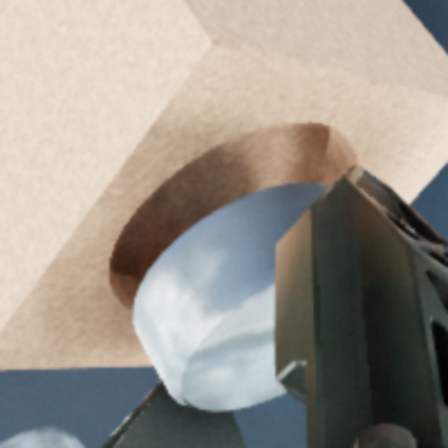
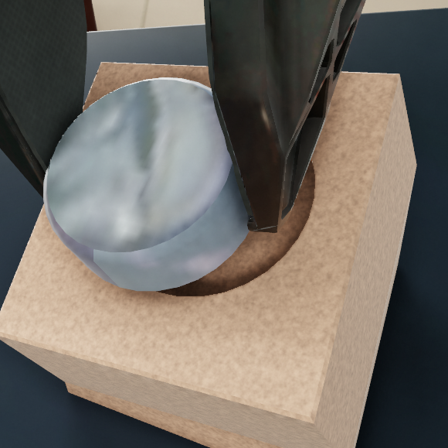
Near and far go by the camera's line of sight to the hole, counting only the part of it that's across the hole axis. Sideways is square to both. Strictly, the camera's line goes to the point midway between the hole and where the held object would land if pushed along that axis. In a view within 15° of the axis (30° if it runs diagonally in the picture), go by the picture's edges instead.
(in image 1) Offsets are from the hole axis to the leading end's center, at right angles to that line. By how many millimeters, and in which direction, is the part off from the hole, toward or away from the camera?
6 mm away from the camera

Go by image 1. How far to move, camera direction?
6 mm toward the camera.

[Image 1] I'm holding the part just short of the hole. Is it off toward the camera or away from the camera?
It's off away from the camera.

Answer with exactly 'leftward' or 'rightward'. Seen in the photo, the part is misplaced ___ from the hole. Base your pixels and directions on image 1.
leftward

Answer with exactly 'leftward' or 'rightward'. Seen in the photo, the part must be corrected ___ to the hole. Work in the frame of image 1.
rightward
